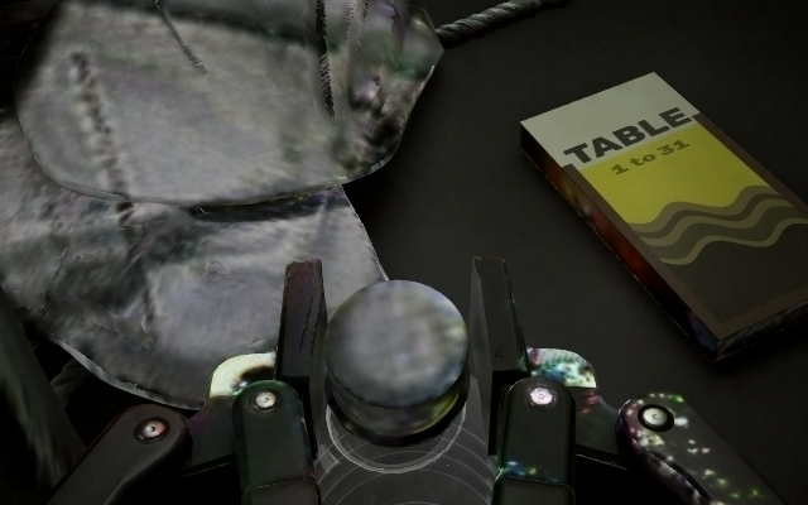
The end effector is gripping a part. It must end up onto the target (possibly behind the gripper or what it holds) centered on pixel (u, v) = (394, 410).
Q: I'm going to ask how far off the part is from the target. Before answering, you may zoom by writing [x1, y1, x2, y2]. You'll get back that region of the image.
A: [150, 165, 490, 505]
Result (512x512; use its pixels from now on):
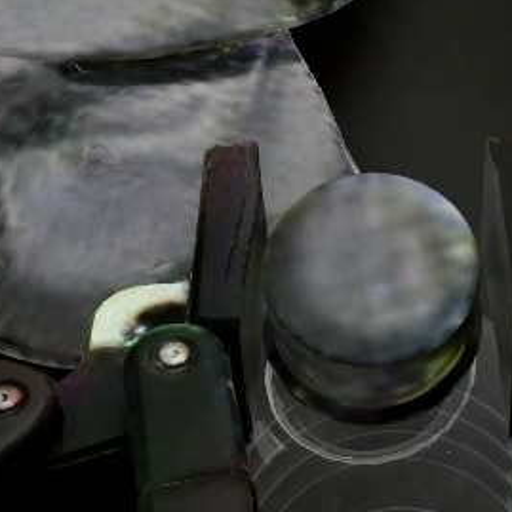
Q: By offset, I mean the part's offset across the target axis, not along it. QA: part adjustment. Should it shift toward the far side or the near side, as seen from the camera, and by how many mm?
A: Far side, 3.7 mm
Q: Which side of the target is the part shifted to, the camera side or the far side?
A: The camera side, 3.7 mm.
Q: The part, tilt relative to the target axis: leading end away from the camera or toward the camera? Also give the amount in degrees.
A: 10° away
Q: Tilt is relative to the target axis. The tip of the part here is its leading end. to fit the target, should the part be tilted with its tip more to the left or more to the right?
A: right
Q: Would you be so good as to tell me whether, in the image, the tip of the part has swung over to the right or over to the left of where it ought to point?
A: It has swung 3° over to the left.
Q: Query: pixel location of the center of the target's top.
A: (368, 368)
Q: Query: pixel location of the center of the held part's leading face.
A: (371, 321)
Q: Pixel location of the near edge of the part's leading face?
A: (383, 427)
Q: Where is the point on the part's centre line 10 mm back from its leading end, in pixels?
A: (370, 290)
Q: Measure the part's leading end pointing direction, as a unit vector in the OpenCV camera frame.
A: [0.00, 0.54, 0.84]
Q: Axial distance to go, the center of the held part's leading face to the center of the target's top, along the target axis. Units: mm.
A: 18.0 mm
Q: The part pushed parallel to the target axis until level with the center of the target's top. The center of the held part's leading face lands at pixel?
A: (379, 387)
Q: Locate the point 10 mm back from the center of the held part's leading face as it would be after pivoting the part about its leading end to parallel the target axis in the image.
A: (366, 281)
